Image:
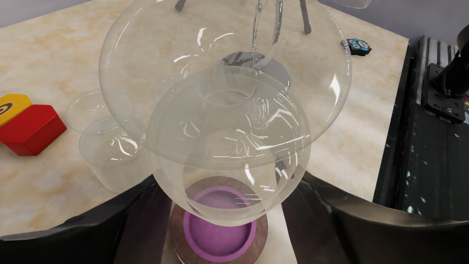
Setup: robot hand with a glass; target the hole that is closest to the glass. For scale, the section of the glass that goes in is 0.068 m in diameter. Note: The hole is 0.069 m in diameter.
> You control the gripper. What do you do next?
Swing the glass's tail end 3.9° to the right and 14.4° further from the camera, pivoting on its bottom. Shift the glass 4.7 mm to the right and 1.5 mm further from the camera. Then push it straight in.
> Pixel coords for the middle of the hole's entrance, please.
(220, 220)
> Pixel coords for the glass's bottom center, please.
(230, 172)
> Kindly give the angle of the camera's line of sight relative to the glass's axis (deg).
14.3
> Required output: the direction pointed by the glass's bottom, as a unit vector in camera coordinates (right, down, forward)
[-0.01, 0.42, 0.91]
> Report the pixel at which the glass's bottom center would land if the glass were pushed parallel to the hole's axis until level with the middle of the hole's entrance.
(216, 220)
